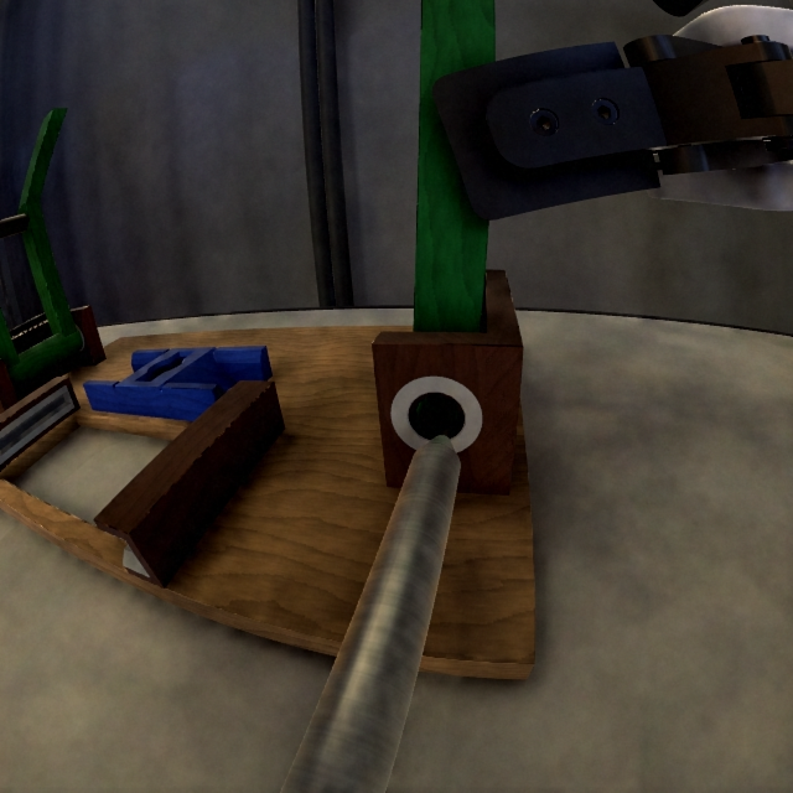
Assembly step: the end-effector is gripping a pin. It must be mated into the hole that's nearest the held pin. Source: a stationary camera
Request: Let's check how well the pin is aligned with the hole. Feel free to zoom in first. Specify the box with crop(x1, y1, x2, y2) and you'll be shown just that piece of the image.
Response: crop(310, 350, 550, 590)
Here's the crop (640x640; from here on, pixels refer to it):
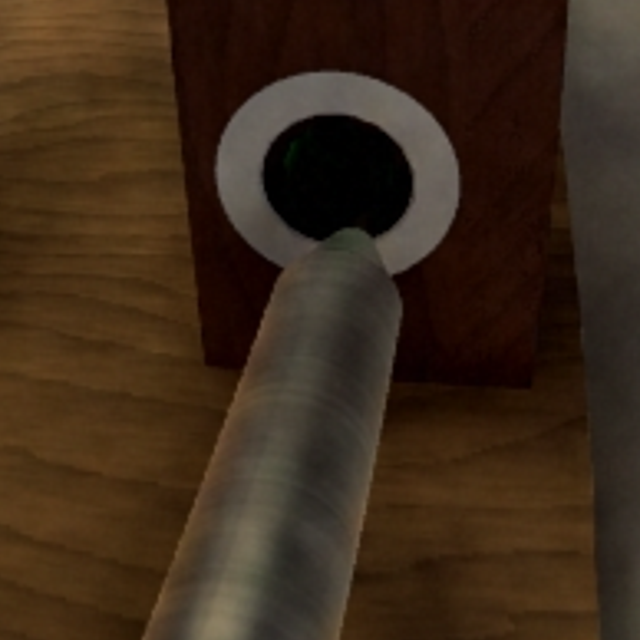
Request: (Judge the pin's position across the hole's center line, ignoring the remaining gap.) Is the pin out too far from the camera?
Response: No
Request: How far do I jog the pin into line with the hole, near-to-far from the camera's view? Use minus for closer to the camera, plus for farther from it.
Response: +1.9 mm
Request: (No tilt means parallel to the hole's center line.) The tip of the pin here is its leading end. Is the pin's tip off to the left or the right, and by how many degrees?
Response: The right, 2°
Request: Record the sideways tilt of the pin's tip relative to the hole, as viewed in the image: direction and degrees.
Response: Right, 2°
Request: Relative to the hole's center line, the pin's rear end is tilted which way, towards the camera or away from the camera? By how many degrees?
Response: 3° towards
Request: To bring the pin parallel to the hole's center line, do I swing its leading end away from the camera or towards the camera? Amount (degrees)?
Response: 3° towards
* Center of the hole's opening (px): (336, 181)
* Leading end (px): (352, 247)
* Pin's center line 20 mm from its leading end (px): (305, 419)
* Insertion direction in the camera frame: [0.20, -0.48, 0.85]
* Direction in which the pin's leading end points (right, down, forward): [0.23, -0.42, 0.88]
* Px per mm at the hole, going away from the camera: 9.9
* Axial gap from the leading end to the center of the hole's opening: 11.5 mm
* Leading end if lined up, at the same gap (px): (318, 260)
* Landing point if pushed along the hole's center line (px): (366, 169)
